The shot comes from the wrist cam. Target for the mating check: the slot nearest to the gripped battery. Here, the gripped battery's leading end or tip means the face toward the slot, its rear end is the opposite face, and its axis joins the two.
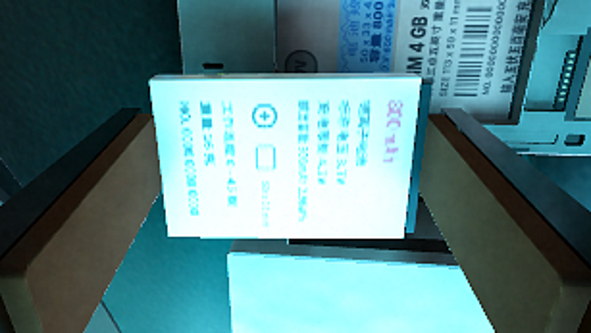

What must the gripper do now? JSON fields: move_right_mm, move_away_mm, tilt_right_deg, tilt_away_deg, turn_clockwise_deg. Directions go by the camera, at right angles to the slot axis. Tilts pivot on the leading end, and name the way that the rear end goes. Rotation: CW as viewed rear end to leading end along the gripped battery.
{"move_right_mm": 25.0, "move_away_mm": 5.9, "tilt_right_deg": 0, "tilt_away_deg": -1, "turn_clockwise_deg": 5}
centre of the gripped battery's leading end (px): (288, 233)
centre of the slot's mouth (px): (406, 244)
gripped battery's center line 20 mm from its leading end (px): (288, 143)
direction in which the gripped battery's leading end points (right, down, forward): [0.02, 0.92, 0.38]
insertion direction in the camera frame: [0.01, 0.92, 0.39]
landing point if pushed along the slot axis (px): (288, 248)
